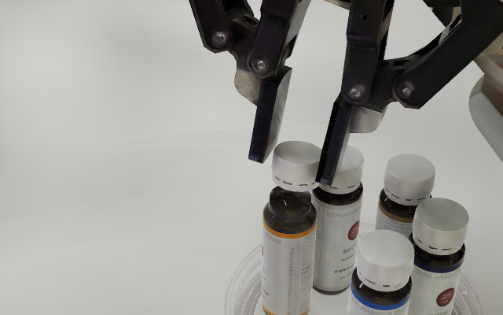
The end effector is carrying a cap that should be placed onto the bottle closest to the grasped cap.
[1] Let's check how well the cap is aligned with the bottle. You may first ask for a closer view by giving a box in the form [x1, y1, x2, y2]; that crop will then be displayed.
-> [240, 140, 340, 240]
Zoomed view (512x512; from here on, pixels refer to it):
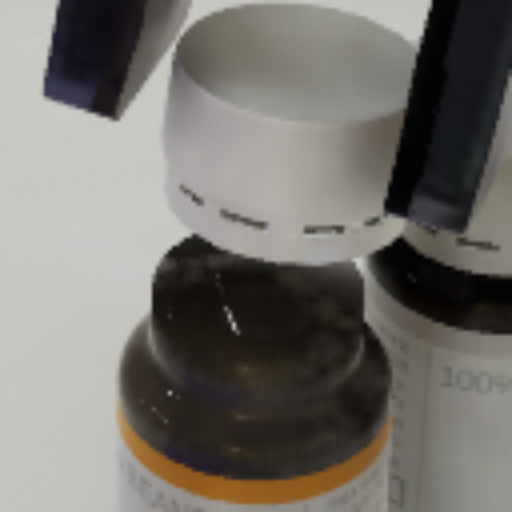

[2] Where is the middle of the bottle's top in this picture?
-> [258, 288]

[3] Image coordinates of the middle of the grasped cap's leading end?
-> [285, 201]

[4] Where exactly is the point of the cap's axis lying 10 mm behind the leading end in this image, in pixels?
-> [298, 96]

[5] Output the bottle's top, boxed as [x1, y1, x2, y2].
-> [153, 222, 364, 357]

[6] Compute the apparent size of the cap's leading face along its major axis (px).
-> 246 px

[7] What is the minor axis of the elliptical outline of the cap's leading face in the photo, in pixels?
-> 123 px

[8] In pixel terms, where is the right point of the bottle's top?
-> [366, 293]

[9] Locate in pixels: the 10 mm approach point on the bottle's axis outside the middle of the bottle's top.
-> [262, 194]

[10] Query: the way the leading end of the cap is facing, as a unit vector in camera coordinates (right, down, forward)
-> [-0.08, 0.88, 0.48]

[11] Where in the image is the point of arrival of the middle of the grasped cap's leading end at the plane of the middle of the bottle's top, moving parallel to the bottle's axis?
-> [281, 280]

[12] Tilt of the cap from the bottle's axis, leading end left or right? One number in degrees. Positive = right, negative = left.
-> -4

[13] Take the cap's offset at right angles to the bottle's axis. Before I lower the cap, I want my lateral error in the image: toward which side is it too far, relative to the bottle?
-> The right.

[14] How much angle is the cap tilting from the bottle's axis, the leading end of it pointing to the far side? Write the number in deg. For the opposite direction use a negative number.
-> -8

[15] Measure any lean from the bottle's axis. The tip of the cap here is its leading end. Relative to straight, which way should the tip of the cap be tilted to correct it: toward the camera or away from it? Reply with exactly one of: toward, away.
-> away

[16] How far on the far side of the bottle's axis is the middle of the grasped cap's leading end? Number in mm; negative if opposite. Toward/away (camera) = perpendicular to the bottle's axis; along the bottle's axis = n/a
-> 1
